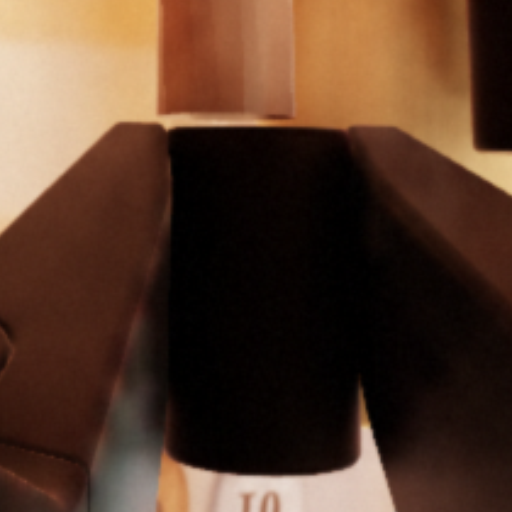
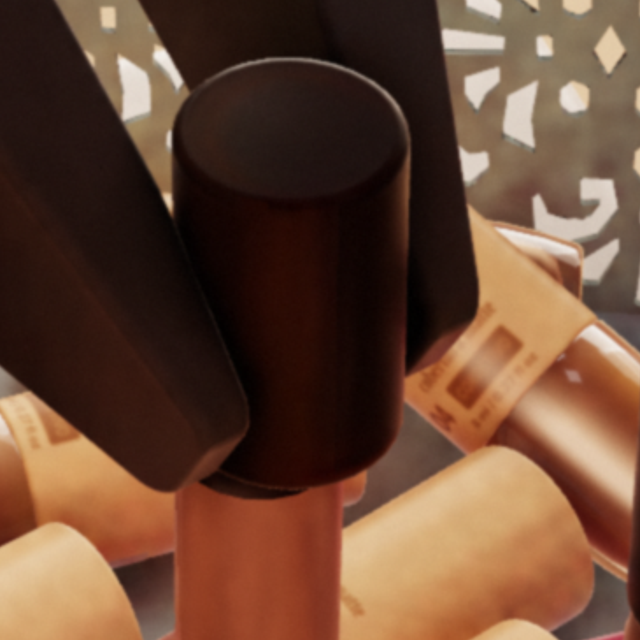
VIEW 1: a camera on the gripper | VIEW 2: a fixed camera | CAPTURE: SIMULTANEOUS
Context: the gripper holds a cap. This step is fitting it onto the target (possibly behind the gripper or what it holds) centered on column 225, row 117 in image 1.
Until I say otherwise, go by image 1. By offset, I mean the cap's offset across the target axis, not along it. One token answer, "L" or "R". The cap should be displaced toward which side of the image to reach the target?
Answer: L
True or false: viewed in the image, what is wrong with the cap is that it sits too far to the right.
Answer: True
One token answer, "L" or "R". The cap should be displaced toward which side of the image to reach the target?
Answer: L
